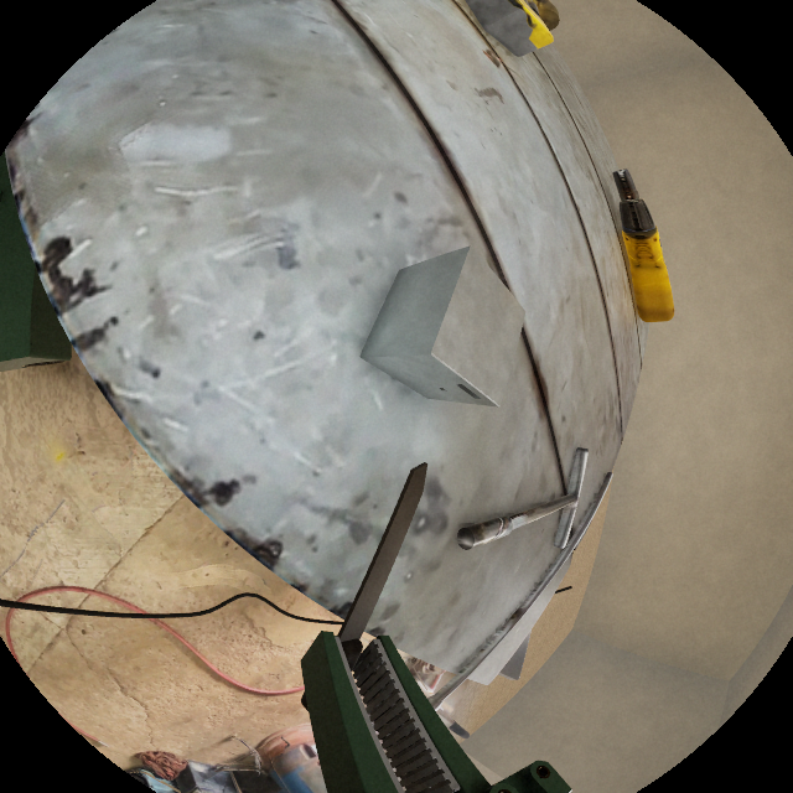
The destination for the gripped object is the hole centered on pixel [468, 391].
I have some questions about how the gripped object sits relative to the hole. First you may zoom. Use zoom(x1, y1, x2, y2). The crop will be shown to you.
zoom(310, 330, 550, 570)
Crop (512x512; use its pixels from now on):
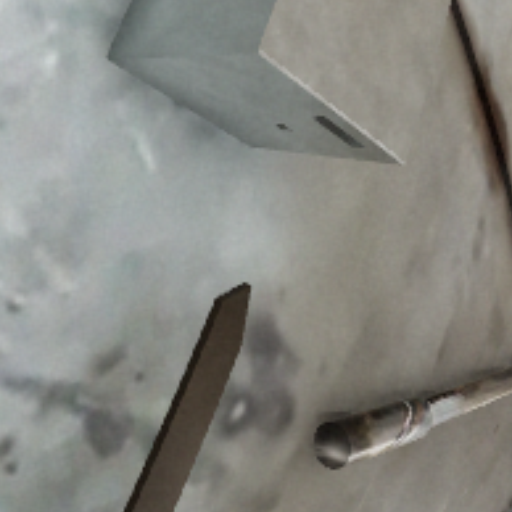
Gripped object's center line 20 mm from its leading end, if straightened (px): (201, 394)
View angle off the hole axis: 74°
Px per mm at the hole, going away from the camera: 1.8
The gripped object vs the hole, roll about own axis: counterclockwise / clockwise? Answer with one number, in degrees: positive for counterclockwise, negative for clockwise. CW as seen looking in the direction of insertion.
-11
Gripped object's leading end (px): (245, 282)
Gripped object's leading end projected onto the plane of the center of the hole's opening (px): (300, 132)
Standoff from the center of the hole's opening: 27.0 mm
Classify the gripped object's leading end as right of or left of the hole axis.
Left
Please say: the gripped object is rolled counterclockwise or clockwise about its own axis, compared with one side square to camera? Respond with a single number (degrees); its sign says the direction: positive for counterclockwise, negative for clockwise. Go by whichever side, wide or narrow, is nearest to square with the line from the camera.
34
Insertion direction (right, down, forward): [0.36, -0.91, 0.19]
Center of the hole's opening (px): (338, 132)
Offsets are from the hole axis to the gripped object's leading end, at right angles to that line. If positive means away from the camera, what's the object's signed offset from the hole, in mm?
+8.1 mm
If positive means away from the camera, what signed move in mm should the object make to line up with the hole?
-8.1 mm
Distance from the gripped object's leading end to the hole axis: 10.0 mm
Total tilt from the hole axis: 1°
